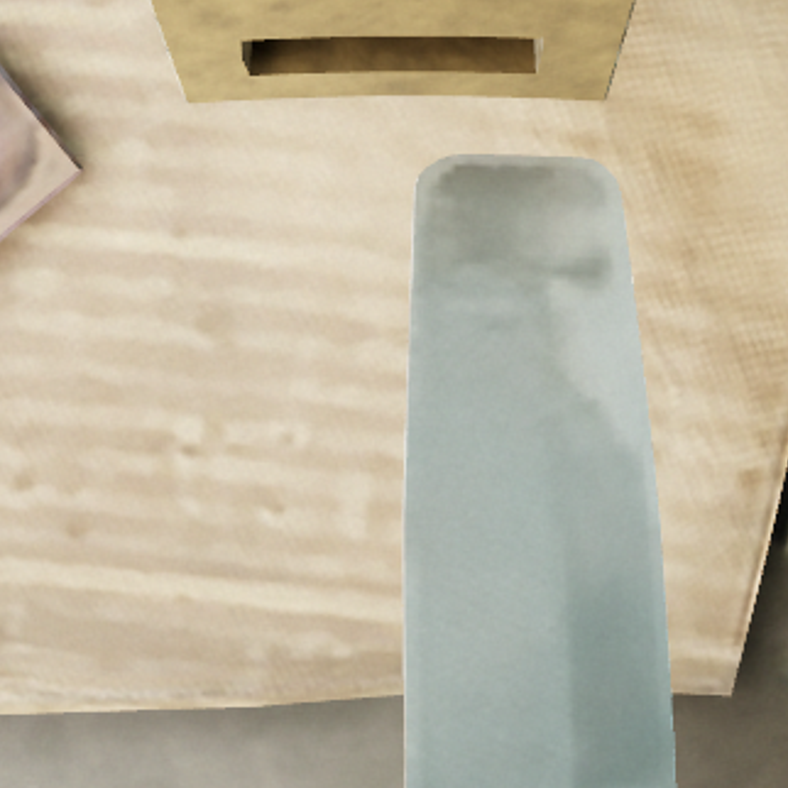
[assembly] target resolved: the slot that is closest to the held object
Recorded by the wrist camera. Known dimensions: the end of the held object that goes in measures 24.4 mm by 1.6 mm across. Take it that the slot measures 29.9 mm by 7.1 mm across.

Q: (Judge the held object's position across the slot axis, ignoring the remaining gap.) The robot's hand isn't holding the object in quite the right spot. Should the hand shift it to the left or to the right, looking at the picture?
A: It should shift it to the left.
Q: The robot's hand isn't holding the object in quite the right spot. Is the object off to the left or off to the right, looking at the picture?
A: It's off to the right.
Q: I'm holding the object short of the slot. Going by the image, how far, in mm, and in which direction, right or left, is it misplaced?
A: 13.3 mm, right
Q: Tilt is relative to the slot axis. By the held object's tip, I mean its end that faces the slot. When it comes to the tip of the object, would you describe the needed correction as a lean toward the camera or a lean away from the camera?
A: Toward
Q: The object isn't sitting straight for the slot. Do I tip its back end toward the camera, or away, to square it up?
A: Away
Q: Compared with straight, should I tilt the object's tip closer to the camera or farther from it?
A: Closer to the camera.
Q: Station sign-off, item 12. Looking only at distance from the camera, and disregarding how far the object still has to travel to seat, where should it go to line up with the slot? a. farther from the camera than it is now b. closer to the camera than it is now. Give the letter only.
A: b
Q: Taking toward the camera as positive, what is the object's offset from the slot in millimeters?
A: -18.3 mm
